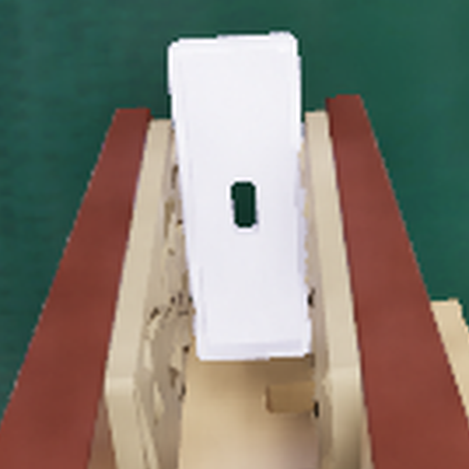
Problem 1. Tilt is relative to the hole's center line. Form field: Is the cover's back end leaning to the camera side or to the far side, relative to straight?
The back end leans 3° to the camera side.
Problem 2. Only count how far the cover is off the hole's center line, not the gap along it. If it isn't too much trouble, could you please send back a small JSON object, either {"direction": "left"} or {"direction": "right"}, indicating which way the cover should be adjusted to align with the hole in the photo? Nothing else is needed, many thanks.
{"direction": "right"}
